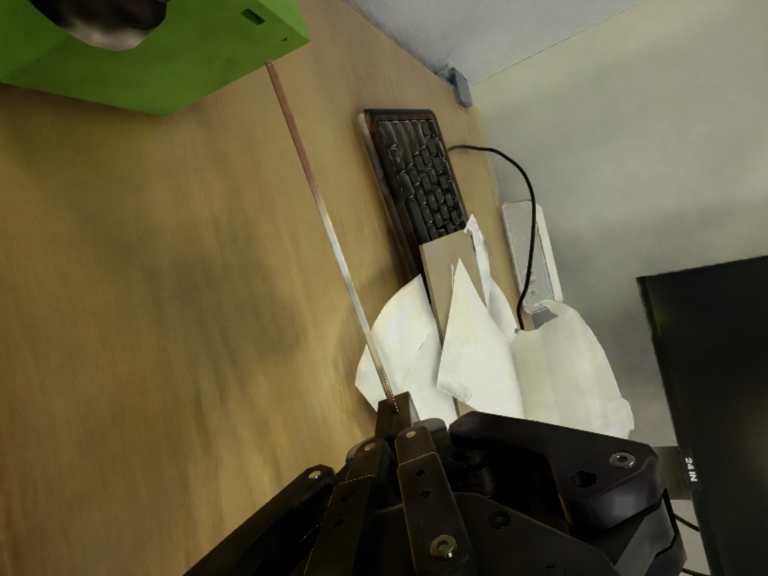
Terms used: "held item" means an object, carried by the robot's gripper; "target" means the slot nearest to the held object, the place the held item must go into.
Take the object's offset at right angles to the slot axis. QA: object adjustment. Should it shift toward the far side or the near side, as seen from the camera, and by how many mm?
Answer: Near side, 3.3 mm
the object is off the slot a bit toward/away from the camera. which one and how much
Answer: away, 3.3 mm
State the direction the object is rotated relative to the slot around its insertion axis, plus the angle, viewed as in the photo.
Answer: clockwise, 22°
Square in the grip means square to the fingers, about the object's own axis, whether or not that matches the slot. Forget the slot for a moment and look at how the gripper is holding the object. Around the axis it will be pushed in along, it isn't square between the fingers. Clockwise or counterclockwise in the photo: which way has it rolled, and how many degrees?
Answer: clockwise, 9 degrees
